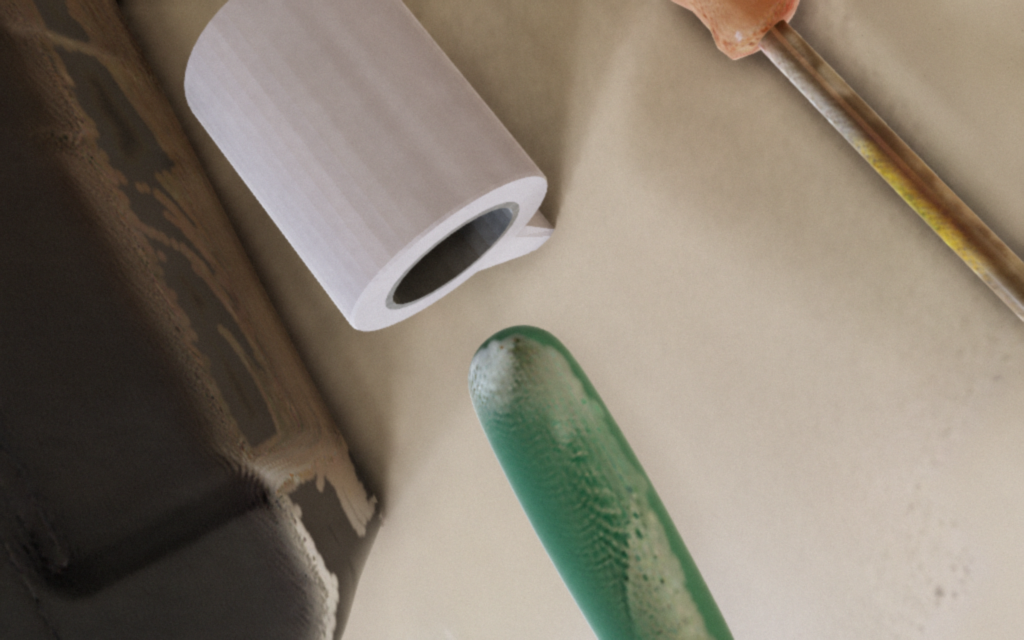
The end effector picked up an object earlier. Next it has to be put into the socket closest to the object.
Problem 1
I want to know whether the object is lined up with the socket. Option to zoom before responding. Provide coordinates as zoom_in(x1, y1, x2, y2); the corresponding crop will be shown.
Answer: zoom_in(210, 10, 840, 640)
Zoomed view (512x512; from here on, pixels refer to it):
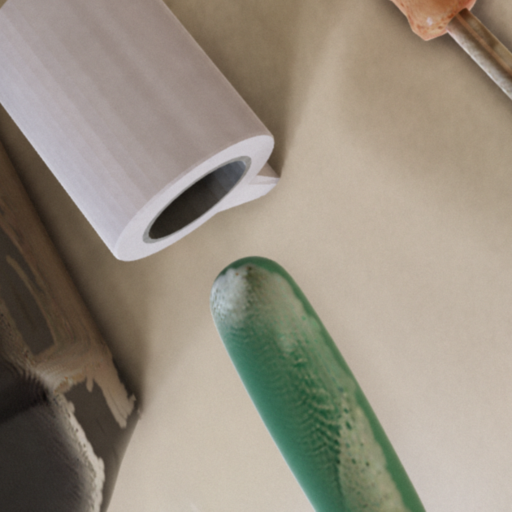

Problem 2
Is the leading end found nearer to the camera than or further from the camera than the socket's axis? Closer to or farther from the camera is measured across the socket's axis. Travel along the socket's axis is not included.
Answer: further

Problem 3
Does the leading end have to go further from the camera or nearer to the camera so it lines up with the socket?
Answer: nearer

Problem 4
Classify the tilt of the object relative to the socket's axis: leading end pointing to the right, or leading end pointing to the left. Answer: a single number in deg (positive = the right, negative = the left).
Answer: 7.6

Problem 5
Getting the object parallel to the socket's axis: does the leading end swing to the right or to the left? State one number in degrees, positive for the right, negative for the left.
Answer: -7.6

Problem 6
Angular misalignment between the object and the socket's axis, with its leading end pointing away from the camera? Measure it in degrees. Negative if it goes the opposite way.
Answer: 7.7

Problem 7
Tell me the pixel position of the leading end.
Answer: [233, 263]

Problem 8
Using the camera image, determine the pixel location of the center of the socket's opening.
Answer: [198, 201]

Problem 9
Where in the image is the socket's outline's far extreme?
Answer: [206, 212]

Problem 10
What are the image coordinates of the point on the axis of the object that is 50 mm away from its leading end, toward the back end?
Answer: [348, 464]

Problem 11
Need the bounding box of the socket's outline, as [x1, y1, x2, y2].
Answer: [148, 160, 245, 239]

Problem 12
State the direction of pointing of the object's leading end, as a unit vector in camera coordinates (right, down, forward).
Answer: [-0.48, -0.83, 0.27]

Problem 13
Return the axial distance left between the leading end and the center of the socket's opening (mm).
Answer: 12.9 mm

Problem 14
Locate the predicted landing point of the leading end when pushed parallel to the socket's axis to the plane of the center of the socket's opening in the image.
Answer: [199, 220]

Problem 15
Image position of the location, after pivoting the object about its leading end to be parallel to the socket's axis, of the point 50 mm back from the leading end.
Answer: [372, 442]
